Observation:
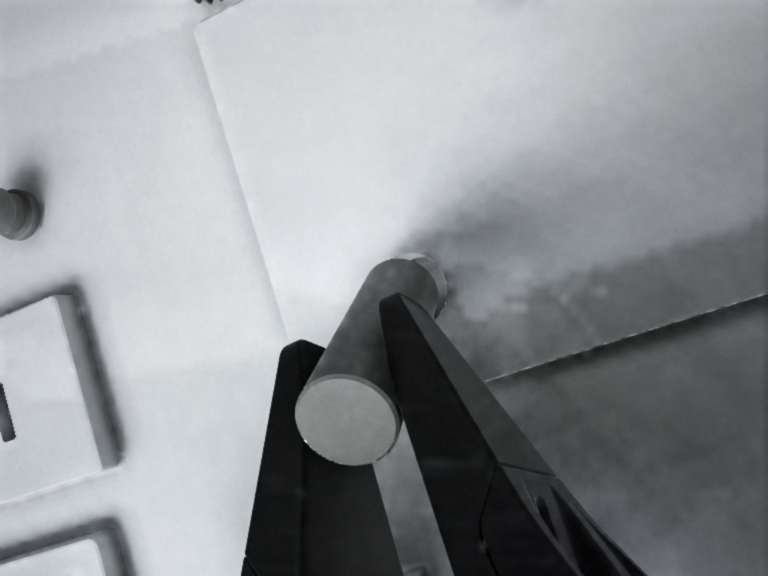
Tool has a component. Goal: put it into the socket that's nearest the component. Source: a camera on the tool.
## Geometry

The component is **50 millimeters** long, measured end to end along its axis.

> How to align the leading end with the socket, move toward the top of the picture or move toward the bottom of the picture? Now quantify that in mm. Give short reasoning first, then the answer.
Leading end at x=400, y=293, socket at x=409, y=290
Gap along the axis ≈ 7.2 mm
Pushed straight in, it lands at x=409, y=293
Its miss has a component of 2.7 px toward the bottom of the picture
Scale that way ≈ 4.48 px/mm
Offset = 2.7 / 4.48 = 0.6 mm
Final answer: 0.6 mm up
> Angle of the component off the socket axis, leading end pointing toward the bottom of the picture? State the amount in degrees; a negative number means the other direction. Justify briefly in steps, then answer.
Leading end at x=400, y=293
30 mm back along its center line: x=372, y=360
If it were straight, that would be at x=355, y=290
The difference has a component of 69.9 px toward the bottom of the picture
At about 5.78 px/mm, that's 69.9 / 5.78 = 12.1 mm
Its tail end leans asin(12.1 / 30) = 24° that way, so its leading end points toward the top of the picture
Final answer: -24
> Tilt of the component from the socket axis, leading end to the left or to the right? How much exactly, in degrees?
4° left
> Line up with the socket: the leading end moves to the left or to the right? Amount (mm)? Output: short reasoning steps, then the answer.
Leading end at x=400, y=293, socket at x=409, y=290
Gap along the axis ≈ 7.2 mm
Pushed straight in, it lands at x=409, y=293
Its miss has a component of 0.5 px to the left
Scale that way ≈ 4.34 px/mm
Offset = 0.5 / 4.34 = 0.1 mm
Final answer: 0.1 mm right
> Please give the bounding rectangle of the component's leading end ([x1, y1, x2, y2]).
[364, 257, 438, 327]
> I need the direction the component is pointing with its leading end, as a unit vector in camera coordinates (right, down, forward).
[0.19, -0.38, 0.90]
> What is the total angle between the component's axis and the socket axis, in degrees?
24
